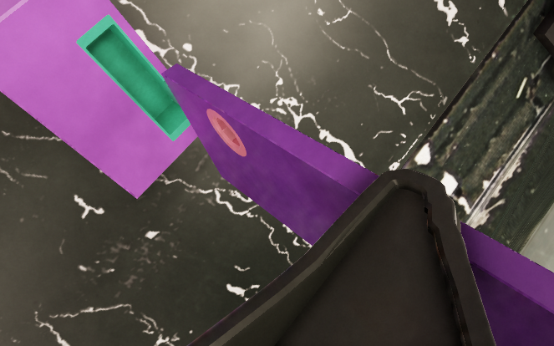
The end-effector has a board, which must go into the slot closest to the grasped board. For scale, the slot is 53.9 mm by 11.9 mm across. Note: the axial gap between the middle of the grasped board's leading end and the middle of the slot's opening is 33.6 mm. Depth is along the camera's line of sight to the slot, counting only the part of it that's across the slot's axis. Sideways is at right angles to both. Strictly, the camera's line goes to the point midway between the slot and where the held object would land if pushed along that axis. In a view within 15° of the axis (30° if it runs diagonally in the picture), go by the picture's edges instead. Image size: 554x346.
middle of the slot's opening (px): (144, 84)
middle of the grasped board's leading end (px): (200, 123)
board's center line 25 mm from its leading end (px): (241, 151)
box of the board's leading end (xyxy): [160, 62, 234, 177]
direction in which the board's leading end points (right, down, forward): [-0.69, -0.28, 0.67]
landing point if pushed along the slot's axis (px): (147, 86)
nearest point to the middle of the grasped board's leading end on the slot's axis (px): (197, 122)

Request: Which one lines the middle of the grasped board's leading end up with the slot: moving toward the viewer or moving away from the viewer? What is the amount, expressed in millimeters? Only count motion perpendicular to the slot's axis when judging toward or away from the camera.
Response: toward, 1.8 mm

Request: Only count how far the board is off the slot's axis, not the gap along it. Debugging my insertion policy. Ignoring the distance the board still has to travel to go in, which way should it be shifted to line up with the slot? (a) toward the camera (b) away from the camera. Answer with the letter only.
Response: a

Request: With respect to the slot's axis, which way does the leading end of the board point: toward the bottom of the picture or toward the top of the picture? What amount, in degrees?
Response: down, 1 deg

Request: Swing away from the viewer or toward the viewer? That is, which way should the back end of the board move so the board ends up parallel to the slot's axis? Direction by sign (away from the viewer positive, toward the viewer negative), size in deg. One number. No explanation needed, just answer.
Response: 8

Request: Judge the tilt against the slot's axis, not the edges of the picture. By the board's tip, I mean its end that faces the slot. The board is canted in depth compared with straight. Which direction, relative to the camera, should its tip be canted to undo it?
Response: Toward the camera

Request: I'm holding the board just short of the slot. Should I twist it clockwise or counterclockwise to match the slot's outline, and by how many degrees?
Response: Counterclockwise, 10 degrees.

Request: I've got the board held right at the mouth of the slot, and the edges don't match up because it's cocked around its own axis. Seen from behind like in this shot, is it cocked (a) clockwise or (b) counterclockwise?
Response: a

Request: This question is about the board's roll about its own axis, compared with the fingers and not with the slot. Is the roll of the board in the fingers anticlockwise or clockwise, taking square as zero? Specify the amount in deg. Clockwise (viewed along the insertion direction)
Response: clockwise, 1 deg
